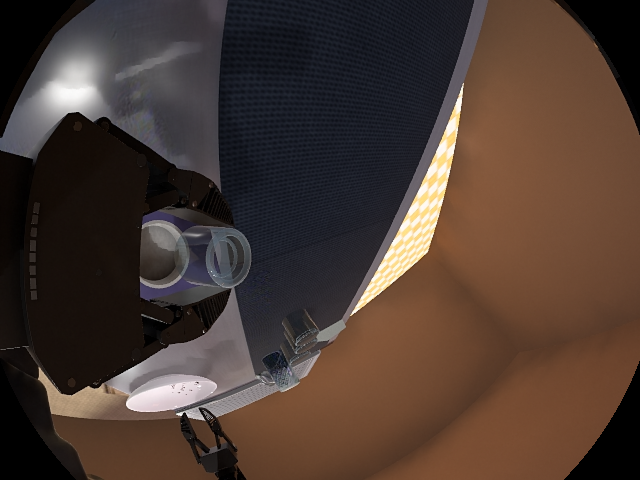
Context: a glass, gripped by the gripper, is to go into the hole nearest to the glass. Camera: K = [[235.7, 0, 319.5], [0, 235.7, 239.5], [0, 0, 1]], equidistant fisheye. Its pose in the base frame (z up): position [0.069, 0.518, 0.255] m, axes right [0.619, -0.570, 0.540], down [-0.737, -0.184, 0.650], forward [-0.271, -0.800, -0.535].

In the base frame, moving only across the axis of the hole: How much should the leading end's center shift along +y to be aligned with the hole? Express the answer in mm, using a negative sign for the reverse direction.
+33.3

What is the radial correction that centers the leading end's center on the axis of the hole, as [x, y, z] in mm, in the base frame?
[-5.5, 33.3, 1.3]

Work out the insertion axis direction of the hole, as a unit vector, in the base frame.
[-0.66, -0.08, -0.75]

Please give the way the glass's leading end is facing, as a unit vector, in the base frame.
[-0.67, 0.15, -0.73]

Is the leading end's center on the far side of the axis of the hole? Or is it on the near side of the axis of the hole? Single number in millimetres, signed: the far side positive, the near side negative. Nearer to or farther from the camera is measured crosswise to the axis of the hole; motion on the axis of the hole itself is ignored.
+33.4

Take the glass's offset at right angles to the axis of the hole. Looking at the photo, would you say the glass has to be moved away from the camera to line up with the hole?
No

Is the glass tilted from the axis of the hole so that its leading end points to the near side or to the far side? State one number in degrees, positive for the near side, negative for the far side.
+13

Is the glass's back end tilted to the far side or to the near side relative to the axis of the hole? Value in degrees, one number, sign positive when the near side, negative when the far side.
-13

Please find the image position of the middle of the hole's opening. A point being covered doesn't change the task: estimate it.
[159, 254]

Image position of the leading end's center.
[199, 255]

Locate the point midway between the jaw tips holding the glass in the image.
[220, 256]

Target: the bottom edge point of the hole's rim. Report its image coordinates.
[156, 285]

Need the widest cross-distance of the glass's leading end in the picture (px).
59

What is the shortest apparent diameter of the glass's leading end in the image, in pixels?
47

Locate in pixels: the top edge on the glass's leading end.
[203, 226]

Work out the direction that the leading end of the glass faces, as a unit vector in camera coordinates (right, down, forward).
[-0.89, -0.01, 0.45]

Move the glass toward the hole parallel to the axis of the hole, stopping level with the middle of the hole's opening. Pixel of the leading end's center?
[195, 254]

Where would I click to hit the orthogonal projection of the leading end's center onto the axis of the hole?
[161, 254]
